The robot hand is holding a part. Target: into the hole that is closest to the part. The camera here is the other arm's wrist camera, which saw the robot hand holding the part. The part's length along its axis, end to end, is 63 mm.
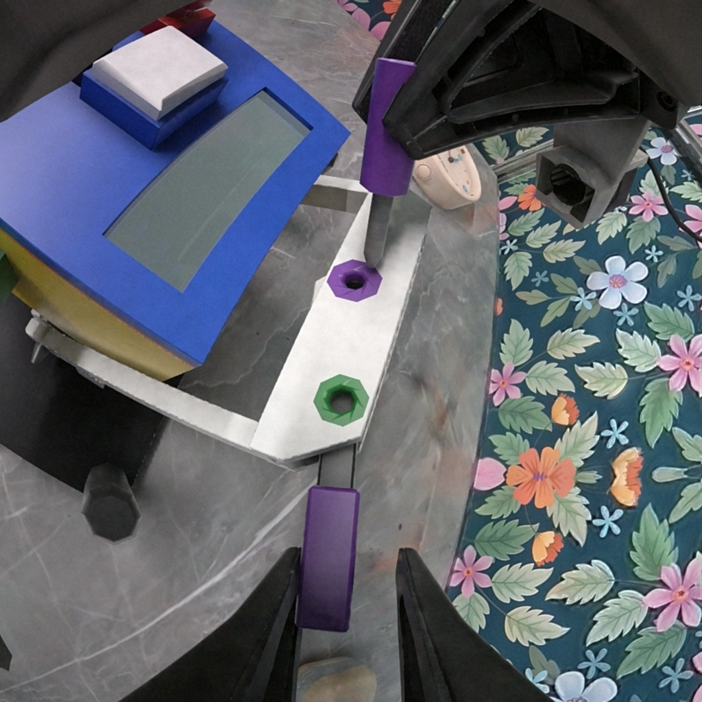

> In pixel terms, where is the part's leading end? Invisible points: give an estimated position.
x=370, y=266
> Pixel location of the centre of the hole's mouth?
x=354, y=279
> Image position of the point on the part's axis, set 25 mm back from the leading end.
x=383, y=196
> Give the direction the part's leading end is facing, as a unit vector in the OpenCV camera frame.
[-0.10, 0.62, 0.77]
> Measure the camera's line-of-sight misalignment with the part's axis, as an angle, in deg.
53.5
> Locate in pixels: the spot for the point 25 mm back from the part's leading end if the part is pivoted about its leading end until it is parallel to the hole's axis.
x=373, y=204
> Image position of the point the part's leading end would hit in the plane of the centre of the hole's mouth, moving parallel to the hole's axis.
x=370, y=274
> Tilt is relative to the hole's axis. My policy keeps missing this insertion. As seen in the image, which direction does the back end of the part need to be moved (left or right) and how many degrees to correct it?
Left, 6.3 degrees
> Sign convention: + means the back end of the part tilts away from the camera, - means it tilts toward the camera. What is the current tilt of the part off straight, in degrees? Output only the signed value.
+11.1
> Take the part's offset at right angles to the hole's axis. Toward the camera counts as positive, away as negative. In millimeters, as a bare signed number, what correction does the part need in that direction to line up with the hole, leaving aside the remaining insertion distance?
2.4
